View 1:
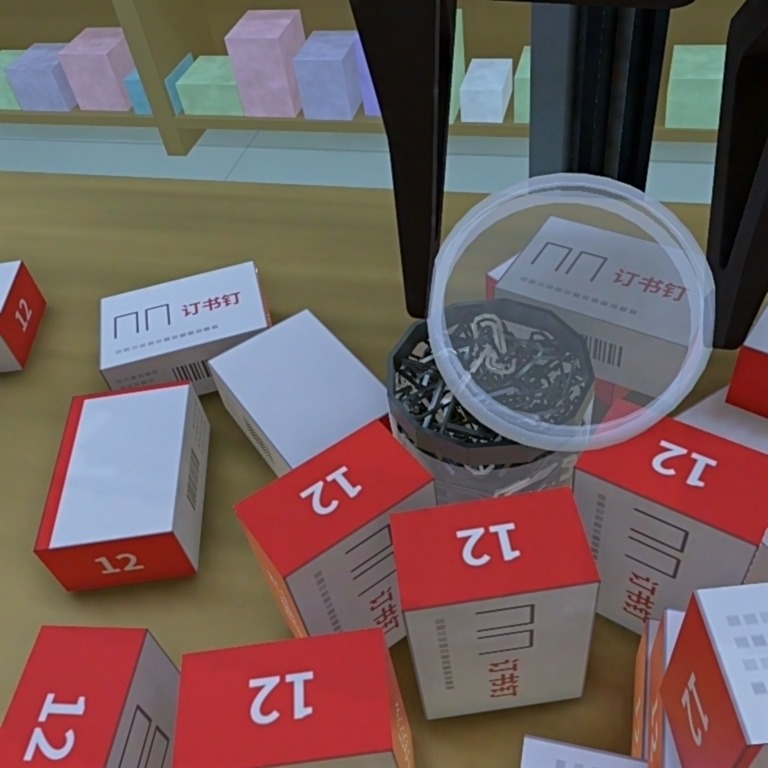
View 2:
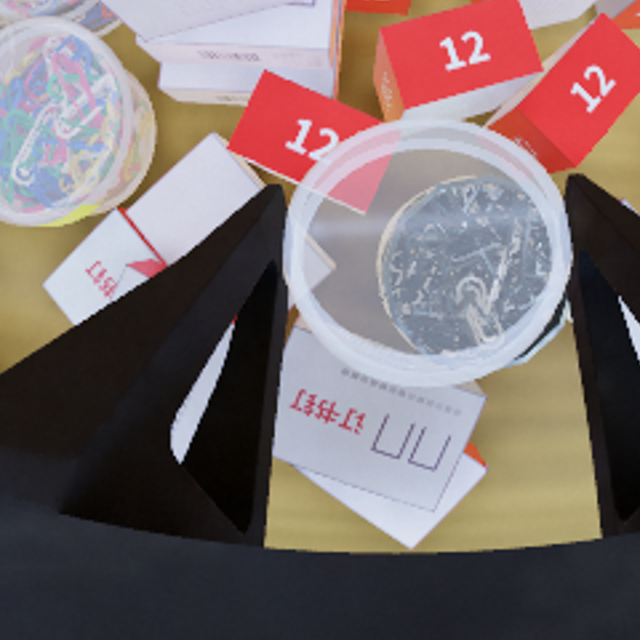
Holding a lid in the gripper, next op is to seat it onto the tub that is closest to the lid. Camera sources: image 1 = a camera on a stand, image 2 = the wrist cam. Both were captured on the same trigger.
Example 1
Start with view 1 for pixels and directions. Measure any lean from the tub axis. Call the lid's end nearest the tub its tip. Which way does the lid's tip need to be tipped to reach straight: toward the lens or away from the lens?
Toward the lens, by 30°.
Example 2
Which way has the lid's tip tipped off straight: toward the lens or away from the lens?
Away from the lens, by 30°.
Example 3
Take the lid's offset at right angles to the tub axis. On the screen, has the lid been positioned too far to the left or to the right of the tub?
It has been positioned too far to the right.
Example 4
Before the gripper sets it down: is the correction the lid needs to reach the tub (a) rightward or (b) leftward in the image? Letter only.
b
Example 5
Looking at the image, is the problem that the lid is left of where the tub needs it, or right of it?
It's right of it.
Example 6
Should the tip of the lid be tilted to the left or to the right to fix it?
The tip should be tilted to the right.
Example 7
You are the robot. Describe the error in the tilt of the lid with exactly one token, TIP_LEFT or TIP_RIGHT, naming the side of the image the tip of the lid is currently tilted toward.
TIP_LEFT
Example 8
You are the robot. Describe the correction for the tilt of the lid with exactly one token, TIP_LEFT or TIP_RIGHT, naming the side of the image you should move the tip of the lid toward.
TIP_RIGHT
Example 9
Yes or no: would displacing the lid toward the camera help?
No
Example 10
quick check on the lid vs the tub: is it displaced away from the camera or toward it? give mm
toward the camera, 8.8 mm
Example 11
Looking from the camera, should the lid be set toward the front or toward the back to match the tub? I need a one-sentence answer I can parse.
It should be set toward the back.
